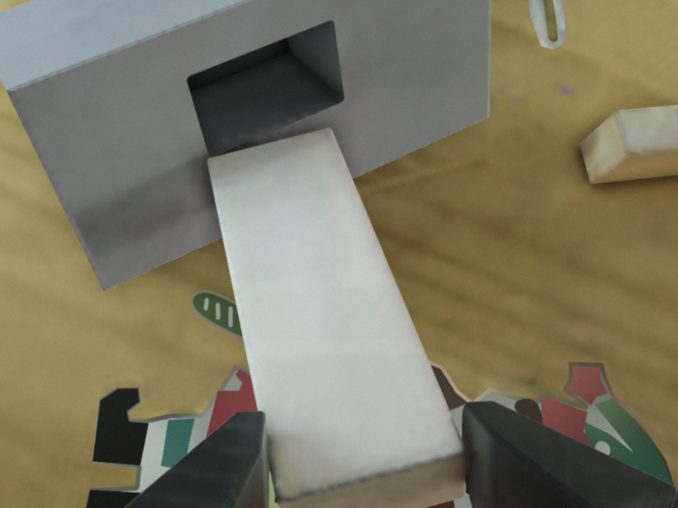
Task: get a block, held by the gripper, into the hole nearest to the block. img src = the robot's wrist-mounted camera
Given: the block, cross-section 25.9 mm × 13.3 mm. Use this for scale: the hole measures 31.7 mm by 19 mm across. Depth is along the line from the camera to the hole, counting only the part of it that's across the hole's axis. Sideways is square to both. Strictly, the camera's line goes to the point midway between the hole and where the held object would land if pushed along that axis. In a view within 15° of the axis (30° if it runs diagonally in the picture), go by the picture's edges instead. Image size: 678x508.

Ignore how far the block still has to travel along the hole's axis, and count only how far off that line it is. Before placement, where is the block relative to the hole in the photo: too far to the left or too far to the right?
It's too far to the left.
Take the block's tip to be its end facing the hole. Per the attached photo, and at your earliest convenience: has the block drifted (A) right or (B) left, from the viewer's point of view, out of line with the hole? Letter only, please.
B
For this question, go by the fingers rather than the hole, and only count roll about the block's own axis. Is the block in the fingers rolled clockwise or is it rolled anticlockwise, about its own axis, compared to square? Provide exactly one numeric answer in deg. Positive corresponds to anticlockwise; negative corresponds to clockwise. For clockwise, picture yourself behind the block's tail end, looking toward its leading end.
8
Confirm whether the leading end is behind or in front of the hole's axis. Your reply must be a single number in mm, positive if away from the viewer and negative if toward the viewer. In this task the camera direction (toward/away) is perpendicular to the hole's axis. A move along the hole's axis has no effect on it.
11.4
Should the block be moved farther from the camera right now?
No
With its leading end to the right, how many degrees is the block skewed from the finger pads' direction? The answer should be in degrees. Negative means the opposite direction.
-10
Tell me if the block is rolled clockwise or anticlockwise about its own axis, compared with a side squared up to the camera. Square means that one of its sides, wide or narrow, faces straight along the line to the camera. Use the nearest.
clockwise
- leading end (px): x=274, y=166
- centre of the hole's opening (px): x=270, y=89
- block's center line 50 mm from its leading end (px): x=331, y=353
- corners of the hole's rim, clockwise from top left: x=185, y=77, x=333, y=19, x=344, y=100, x=209, y=158
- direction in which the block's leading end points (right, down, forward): [-0.20, -0.67, 0.71]
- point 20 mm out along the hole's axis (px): x=316, y=136
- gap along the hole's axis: 4.6 mm
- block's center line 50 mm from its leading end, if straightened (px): x=405, y=319
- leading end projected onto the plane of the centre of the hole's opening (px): x=265, y=156
